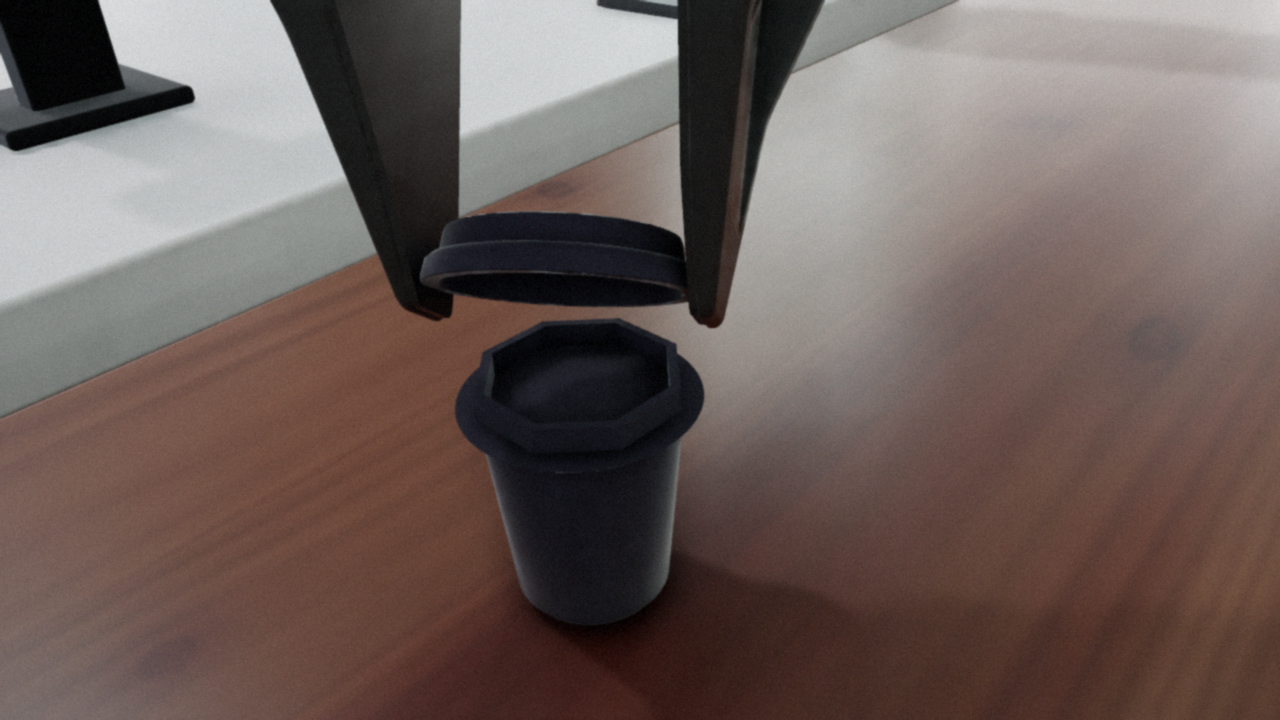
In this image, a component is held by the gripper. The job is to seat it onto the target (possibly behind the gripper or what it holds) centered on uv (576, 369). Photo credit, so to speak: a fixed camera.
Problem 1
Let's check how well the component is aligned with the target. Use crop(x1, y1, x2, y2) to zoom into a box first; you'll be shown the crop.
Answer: crop(380, 50, 810, 480)
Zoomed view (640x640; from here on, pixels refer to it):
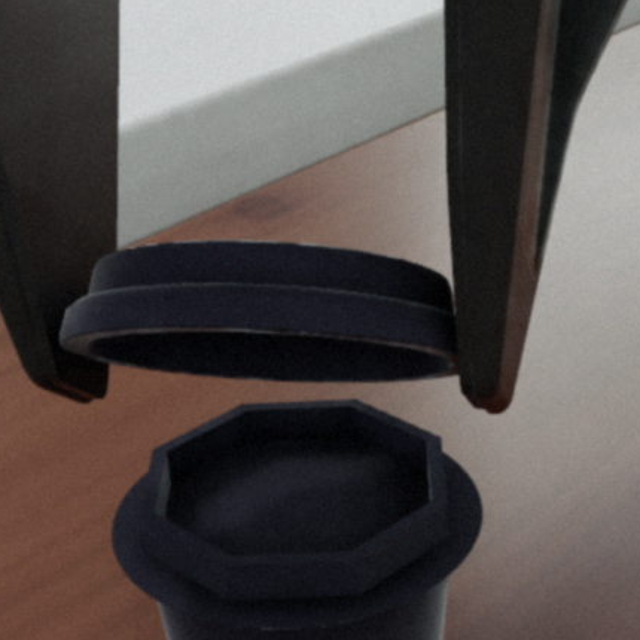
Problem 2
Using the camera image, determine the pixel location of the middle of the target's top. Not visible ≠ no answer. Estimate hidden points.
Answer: (293,475)
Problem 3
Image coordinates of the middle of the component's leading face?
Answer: (270,358)
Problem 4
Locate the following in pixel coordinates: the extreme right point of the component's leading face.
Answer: (476,368)
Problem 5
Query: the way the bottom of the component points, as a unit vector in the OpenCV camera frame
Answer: [-0.04, 1.00, -0.06]
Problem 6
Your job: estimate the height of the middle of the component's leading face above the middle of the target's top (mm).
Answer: 15 mm
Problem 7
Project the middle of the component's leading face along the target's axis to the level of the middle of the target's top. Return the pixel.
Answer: (283,500)
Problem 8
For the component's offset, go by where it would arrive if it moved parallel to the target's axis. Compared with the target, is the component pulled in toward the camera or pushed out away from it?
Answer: Pulled in
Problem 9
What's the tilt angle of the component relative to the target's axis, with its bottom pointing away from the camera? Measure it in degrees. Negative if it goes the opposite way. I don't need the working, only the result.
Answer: -35
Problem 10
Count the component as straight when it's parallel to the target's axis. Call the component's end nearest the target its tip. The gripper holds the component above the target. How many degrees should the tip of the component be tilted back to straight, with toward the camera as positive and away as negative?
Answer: -35°
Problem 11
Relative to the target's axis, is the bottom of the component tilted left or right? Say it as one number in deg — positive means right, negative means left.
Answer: -7
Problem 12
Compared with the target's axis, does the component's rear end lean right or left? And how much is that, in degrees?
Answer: right, 7°
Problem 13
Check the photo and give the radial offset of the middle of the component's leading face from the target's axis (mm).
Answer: 4 mm
